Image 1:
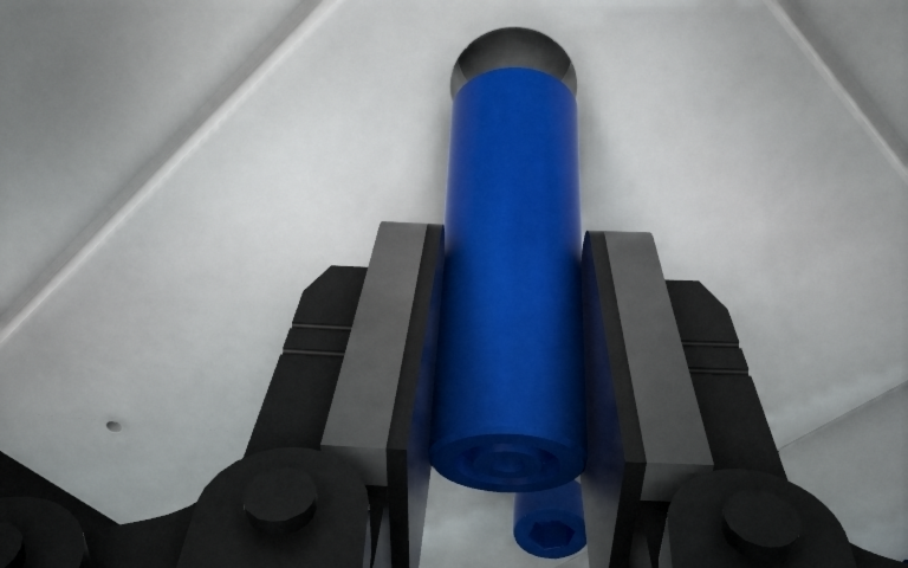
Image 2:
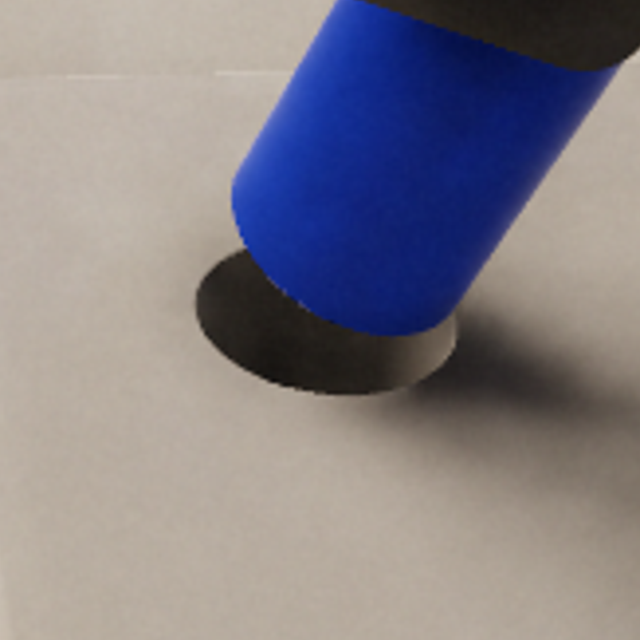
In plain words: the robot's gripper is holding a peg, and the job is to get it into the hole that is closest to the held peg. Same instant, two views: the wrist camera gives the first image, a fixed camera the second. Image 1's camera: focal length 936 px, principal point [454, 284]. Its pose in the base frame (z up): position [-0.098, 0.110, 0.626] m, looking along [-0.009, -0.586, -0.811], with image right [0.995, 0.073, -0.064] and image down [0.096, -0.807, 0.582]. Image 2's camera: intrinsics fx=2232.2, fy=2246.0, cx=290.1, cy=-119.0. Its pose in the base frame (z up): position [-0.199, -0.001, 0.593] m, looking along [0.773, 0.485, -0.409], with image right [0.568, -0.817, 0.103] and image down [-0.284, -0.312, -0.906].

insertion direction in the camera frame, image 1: [0.06, -0.58, 0.81]
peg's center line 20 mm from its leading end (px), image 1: [512, 236]
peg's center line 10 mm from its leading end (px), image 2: [413, 130]
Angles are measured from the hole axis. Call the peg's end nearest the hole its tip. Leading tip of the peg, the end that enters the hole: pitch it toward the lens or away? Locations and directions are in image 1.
Away
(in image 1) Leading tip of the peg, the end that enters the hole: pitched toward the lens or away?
Toward the lens
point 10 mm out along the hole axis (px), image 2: [343, 179]
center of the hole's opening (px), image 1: [513, 89]
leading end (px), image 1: [514, 111]
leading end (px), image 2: [345, 239]
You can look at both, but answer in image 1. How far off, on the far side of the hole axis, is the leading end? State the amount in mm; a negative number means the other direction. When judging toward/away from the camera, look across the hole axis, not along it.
1
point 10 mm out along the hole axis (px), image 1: [512, 122]
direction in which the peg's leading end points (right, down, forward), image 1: [0.05, -0.83, 0.55]
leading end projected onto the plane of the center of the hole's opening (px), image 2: [335, 313]
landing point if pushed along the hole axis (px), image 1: [514, 93]
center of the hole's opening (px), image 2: [326, 311]
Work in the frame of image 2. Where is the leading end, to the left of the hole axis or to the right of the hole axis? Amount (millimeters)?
1 mm right
